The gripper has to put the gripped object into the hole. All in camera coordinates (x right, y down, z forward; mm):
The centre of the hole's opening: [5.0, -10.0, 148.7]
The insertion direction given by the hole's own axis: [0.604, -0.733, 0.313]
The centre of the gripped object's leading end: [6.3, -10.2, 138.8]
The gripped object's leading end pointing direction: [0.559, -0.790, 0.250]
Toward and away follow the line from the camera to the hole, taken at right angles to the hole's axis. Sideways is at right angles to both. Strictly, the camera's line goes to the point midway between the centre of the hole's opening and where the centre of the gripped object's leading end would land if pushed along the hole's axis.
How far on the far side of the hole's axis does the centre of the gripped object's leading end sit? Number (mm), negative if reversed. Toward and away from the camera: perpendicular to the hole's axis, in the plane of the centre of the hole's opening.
-9.7
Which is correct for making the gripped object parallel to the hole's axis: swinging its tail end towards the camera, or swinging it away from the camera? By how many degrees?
towards, 4°
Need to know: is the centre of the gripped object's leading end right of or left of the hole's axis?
right
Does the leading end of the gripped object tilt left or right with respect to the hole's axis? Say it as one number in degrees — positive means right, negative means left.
-4
